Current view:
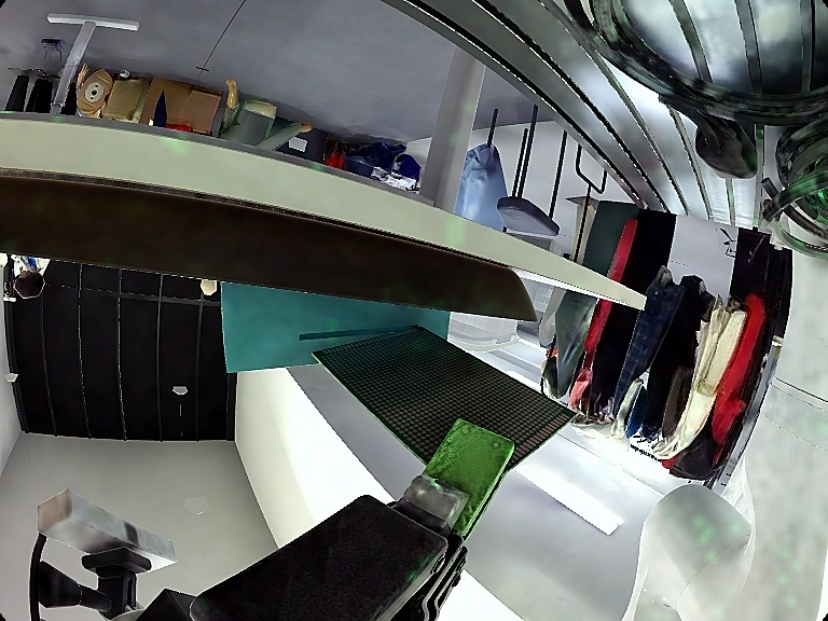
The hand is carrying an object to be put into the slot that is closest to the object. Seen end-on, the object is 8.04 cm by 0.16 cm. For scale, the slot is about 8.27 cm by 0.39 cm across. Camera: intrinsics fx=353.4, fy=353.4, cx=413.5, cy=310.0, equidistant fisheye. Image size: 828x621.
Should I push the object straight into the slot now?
No. Swing the object's tail end 8° left and 7° up in the image, pivoting on its leading end. Turn it 4° clockwise, as seen from its tail end. Move the object 1.5 mm left and 2.0 mm up in the image. Then push it straight in.
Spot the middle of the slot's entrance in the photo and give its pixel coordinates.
(362, 332)
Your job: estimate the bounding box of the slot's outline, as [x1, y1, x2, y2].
[299, 324, 418, 340]
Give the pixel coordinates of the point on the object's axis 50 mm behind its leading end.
(423, 376)
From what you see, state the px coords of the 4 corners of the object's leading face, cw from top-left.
(311, 352), (420, 325), (420, 328), (311, 354)
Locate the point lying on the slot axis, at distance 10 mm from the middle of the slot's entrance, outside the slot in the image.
(369, 337)
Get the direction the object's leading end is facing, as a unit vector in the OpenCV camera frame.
[-0.63, -0.33, 0.70]
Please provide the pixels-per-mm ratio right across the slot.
1.5
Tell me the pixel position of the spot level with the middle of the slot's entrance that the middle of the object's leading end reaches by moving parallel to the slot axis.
(365, 334)
